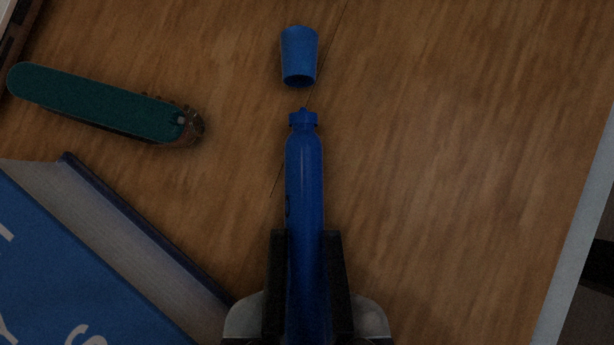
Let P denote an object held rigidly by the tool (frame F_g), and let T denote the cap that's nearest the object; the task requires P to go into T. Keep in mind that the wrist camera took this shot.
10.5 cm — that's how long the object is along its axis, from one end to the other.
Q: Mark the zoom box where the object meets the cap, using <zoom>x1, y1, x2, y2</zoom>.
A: <zoom>190, 20, 380, 210</zoom>
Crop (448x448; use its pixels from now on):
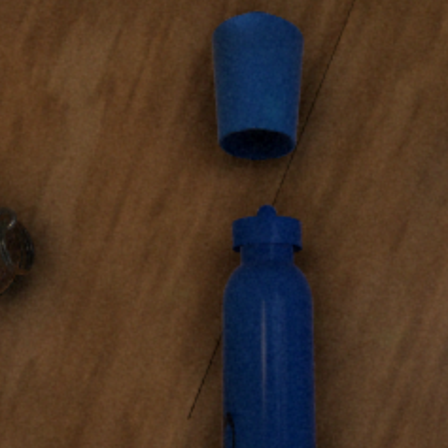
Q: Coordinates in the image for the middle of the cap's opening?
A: [257, 145]
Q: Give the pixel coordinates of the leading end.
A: [266, 204]
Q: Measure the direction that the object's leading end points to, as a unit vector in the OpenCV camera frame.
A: [-0.01, -1.00, -0.01]
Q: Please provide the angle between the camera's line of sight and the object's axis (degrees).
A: 76°
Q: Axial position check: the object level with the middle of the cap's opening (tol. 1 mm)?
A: No
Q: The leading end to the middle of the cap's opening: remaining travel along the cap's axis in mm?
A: 14.1 mm
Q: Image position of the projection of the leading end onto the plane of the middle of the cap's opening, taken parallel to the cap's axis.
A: [267, 130]
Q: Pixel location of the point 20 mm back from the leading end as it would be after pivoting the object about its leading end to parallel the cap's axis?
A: [266, 311]
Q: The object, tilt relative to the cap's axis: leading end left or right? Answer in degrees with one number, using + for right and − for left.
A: -1
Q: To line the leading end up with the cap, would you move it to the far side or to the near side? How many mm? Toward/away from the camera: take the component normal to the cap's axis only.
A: Far side, 6.7 mm
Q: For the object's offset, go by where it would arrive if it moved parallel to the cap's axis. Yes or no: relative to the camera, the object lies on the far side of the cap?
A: No
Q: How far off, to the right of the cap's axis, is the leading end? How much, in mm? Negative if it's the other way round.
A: 1.9
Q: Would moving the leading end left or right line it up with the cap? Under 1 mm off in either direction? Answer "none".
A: Left
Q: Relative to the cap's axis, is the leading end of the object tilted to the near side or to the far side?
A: Near side
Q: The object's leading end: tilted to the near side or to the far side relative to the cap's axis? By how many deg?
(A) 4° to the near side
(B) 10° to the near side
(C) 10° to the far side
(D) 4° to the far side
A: A
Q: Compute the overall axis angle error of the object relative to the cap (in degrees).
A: 4°
